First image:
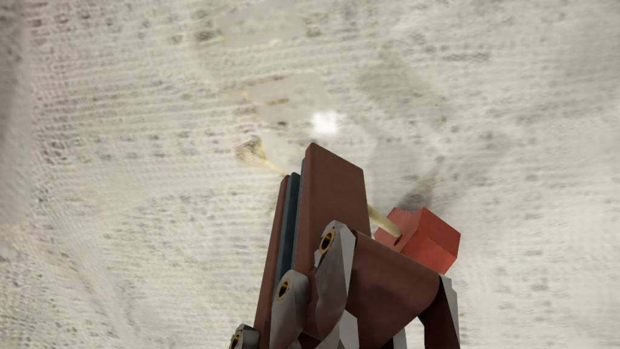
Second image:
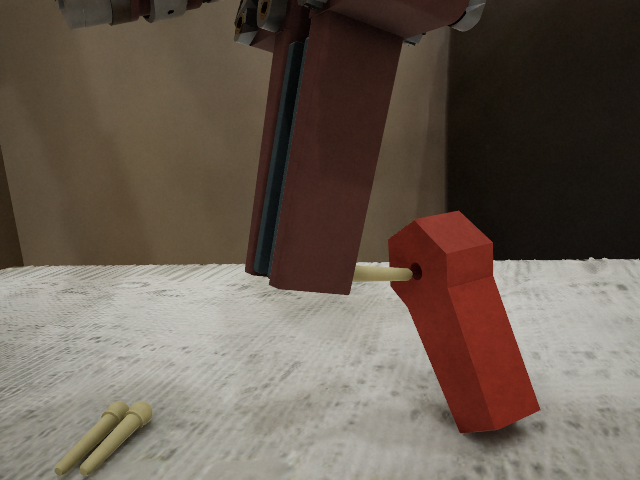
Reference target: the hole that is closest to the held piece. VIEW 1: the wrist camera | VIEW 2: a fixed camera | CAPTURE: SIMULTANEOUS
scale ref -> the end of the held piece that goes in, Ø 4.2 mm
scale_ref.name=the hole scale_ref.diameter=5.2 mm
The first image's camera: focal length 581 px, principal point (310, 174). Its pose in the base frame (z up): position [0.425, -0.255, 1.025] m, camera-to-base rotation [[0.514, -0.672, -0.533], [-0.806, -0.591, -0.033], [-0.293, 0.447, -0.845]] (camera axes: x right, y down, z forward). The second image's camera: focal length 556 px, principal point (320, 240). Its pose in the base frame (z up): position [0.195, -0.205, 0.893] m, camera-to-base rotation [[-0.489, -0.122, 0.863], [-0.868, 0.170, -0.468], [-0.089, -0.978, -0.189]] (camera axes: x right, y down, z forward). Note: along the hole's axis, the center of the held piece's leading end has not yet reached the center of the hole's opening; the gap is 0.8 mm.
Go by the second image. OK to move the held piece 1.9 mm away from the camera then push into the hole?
Not yet. That move goes the wrong way. Tilt the held piece's tail end 13° down in the image, pivoting on its leading end. Shift the held piece 1.9 mm toward the camera. Then guide it straight in.
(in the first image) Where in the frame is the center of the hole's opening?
(398, 240)
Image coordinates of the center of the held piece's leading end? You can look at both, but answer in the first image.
(399, 234)
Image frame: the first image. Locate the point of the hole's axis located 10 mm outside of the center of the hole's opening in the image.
(375, 223)
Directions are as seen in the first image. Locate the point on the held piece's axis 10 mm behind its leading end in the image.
(378, 219)
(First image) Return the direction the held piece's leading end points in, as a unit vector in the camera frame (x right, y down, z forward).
[0.79, 0.56, 0.25]
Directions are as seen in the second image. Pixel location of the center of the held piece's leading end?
(410, 274)
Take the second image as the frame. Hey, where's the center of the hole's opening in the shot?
(416, 271)
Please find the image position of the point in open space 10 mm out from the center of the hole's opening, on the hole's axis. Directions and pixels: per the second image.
(387, 278)
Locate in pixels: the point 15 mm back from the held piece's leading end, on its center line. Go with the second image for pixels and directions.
(363, 273)
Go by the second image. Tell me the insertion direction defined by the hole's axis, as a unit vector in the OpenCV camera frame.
[0.87, -0.17, 0.47]
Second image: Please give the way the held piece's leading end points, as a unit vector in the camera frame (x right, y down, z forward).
[0.91, 0.04, 0.41]
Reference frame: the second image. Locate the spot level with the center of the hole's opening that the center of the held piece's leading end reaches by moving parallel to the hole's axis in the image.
(412, 274)
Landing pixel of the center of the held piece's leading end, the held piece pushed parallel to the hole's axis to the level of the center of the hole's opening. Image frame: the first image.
(401, 235)
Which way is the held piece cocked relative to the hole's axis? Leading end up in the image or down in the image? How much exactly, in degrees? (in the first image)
Up, 1°
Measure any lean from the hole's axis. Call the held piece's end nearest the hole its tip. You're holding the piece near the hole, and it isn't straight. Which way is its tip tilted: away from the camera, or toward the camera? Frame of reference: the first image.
away
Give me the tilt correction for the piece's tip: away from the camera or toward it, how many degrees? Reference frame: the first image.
Toward the camera, 13°
